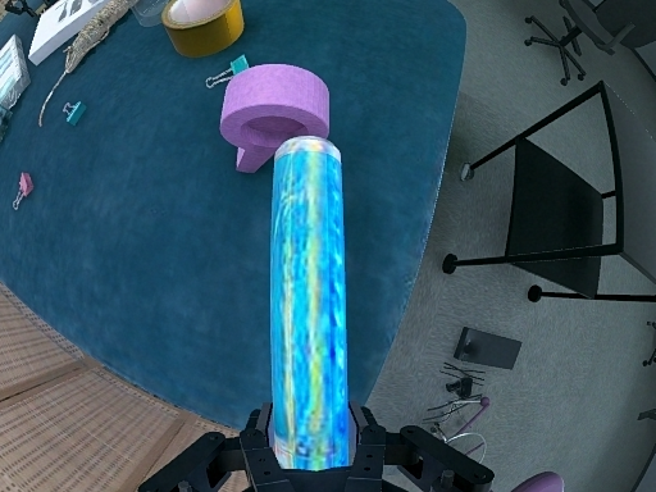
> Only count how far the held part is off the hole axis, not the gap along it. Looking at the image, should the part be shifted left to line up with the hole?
Yes
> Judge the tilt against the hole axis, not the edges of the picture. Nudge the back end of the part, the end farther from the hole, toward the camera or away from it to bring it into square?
Away from it
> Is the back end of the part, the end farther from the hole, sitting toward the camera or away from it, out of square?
Toward the camera
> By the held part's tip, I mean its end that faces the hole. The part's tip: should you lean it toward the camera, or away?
toward
